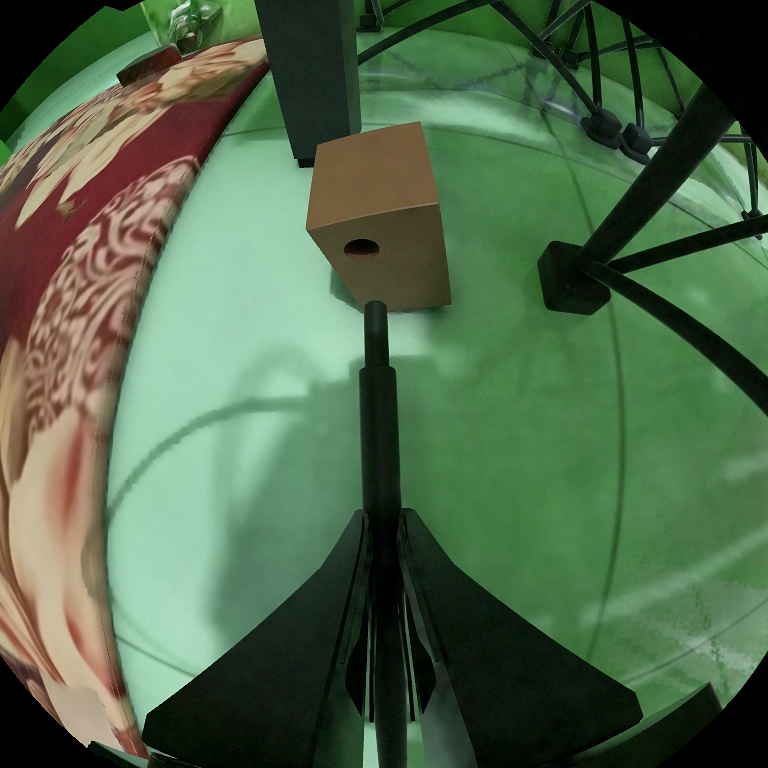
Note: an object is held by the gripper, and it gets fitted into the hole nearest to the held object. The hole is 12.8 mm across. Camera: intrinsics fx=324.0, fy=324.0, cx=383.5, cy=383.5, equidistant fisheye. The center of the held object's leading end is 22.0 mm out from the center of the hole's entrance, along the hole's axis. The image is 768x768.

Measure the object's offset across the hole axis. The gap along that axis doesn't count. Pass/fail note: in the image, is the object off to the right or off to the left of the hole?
Off to the right

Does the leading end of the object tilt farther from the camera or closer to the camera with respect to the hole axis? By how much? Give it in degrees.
0.8° closer

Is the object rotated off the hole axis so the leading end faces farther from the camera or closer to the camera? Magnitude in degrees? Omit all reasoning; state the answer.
0.8° closer

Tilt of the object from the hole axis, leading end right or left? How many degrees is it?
0.3° right

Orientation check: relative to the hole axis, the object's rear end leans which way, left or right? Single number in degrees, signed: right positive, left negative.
-0.3

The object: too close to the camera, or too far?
Too far

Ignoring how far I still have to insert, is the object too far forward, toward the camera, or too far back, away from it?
It's too far back.

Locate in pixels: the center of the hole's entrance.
[361, 250]

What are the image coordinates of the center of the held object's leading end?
[375, 304]

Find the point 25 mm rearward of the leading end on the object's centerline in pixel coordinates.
[377, 377]

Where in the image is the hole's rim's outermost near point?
[361, 238]

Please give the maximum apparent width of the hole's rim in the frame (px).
36

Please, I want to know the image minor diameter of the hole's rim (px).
21

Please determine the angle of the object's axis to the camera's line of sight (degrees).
63.0

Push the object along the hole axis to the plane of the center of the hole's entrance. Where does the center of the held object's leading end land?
[373, 252]
